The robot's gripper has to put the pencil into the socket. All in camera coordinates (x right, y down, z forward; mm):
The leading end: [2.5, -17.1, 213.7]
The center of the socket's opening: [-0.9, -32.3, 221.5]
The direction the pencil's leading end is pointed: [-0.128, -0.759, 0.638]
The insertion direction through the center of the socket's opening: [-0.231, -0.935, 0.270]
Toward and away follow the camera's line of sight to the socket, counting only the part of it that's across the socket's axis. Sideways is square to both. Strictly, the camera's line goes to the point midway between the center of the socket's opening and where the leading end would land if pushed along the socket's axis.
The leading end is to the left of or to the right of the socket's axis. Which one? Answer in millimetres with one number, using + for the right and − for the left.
0

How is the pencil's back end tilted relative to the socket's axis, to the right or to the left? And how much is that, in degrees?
Left, 3°

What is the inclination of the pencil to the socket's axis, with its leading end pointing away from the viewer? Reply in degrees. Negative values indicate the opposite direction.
+24

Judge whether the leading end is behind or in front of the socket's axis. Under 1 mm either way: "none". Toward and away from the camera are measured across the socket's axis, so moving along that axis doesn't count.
In front
